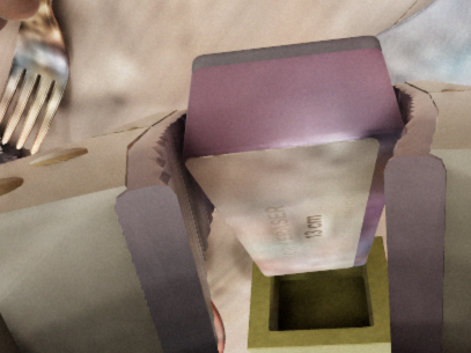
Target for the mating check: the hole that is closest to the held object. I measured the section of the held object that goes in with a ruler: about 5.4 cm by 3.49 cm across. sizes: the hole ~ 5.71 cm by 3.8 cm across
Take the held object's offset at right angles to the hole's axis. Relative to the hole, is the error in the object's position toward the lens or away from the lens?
Away from the lens
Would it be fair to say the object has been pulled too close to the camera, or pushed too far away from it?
pushed
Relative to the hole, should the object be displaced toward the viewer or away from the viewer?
Toward the viewer
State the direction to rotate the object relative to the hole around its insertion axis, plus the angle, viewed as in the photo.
clockwise, 3°
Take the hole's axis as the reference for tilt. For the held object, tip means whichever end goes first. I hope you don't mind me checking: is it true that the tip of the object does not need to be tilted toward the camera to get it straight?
No
